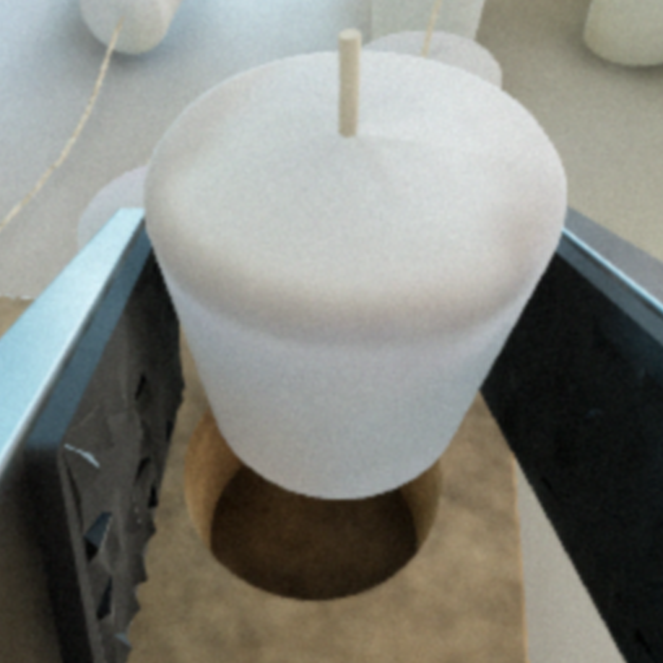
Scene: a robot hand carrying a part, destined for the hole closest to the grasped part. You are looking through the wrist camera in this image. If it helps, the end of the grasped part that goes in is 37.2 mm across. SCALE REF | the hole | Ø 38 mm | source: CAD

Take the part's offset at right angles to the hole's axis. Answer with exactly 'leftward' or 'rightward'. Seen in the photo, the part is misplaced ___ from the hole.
rightward

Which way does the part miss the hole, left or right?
right

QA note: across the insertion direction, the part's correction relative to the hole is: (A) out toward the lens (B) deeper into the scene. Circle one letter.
A

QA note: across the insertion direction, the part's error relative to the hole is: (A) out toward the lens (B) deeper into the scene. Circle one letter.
B

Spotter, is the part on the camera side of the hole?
No
